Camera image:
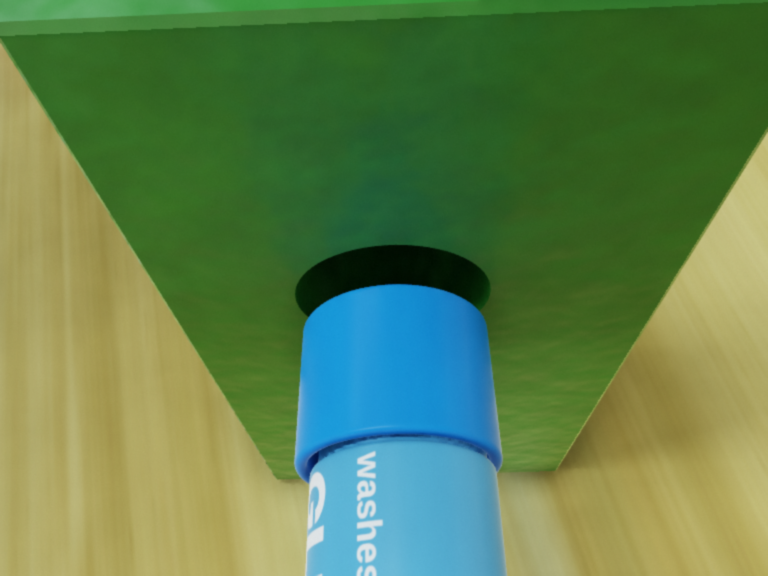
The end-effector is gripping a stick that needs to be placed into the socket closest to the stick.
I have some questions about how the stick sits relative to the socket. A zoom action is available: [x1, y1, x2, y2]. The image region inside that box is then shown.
[90, 116, 550, 576]
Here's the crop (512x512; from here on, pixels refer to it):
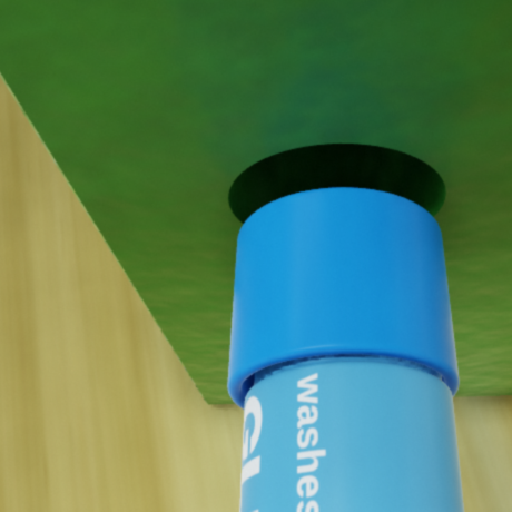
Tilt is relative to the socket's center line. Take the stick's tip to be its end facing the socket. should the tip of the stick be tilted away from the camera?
no
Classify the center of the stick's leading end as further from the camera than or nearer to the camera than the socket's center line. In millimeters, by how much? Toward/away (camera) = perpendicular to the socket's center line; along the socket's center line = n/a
Further, 2.7 mm
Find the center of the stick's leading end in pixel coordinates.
(339, 240)
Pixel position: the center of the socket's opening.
(337, 201)
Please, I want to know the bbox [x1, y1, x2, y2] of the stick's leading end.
[238, 185, 441, 286]
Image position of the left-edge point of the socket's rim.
(229, 204)
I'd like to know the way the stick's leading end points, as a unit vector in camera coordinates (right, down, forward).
[-0.01, -0.83, 0.56]
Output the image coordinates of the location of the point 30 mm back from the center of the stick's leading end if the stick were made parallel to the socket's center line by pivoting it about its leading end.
(347, 481)
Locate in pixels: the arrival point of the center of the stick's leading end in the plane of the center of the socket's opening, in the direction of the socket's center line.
(338, 210)
